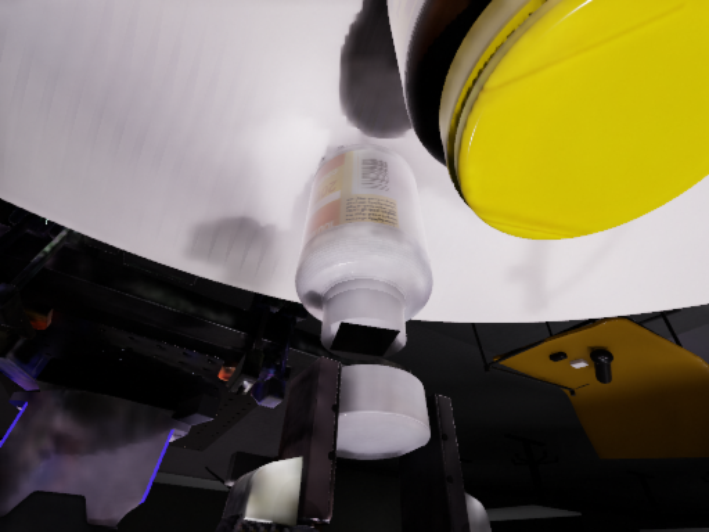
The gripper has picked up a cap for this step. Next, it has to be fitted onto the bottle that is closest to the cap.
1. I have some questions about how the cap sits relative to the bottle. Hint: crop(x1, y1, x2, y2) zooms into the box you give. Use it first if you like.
crop(270, 290, 460, 480)
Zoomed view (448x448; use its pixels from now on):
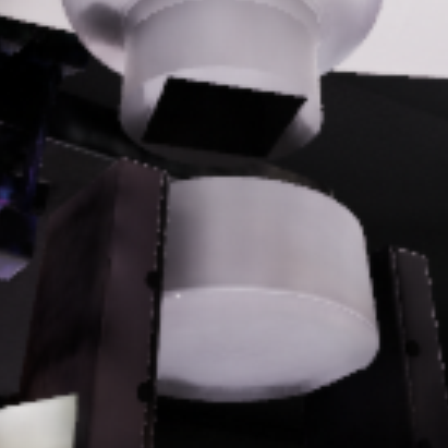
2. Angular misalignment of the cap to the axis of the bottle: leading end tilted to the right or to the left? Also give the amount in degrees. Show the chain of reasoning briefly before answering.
Leading end at [227, 247]
10 mm back along its center line: [228, 318]
If it were straight, that would be at [227, 321]
The difference has a component of 1.2 px to the right
At about 7.34 px/mm, that's 1.2 / 7.34 = 0.2 mm
Its rear end leans asin(0.2 / 10) = 1° that way, so its leading end points to the left
=> 1° left
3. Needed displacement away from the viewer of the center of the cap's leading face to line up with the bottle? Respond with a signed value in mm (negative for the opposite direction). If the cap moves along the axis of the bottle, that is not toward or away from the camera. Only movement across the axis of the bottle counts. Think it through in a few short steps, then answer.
Leading end at [227, 247], bottle at [220, 121]
Gap along the axis ≈ 16.5 mm
Pushed straight on, it lands at [227, 143]
Its miss has a component of 21.7 px away from the viewer
Scale that way ≈ 3.08 px/mm
Offset = 21.7 / 3.08 = 7.0 mm
=> -7.0
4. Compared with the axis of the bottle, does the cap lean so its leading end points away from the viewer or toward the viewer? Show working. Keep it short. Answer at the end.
If it were straight, the cap would be seen about 70° from end-on
It's seen about 64° from end-on
Its rear end leans 70 - 64 = 6° toward the viewer, so its leading end points away from the viewer
=> away
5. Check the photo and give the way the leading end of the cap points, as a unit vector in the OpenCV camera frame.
[0.01, -0.68, 0.73]
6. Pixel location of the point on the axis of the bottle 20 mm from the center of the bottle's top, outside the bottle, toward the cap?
[219, 254]
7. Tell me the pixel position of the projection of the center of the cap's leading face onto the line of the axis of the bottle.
[219, 228]
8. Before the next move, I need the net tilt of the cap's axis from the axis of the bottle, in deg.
6
